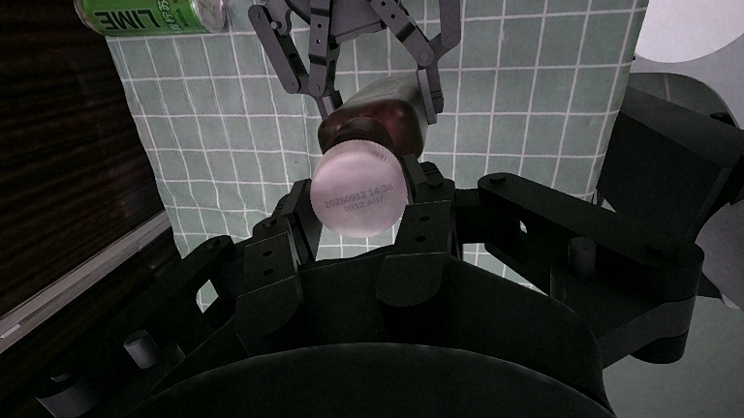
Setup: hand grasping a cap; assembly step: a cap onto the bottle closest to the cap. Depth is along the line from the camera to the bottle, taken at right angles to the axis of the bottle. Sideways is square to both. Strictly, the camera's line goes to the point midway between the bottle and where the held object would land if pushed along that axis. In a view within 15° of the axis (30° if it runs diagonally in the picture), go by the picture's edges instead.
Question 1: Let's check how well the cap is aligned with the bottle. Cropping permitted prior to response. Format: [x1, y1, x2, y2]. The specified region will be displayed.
[270, 80, 430, 240]
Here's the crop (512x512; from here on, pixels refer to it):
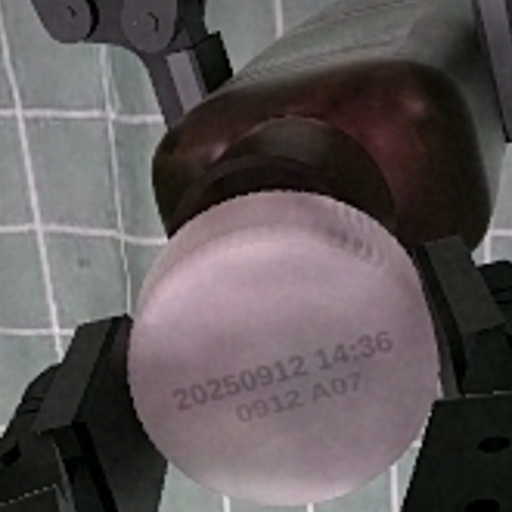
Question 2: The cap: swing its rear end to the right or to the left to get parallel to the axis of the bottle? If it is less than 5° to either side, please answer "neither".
Left
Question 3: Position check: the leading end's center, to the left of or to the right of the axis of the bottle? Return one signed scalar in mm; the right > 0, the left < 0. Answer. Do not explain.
6.9
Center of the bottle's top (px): (271, 261)
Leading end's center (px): (283, 331)
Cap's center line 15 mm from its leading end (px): (285, 379)
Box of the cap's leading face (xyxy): [135, 189, 427, 456]
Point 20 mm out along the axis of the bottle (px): (239, 310)
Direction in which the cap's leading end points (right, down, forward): [-0.05, -0.49, 0.87]
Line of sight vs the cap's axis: 25°
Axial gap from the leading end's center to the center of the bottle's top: 22.4 mm
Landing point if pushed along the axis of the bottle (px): (314, 274)
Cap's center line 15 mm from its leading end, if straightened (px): (257, 377)
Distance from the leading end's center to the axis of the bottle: 7.2 mm
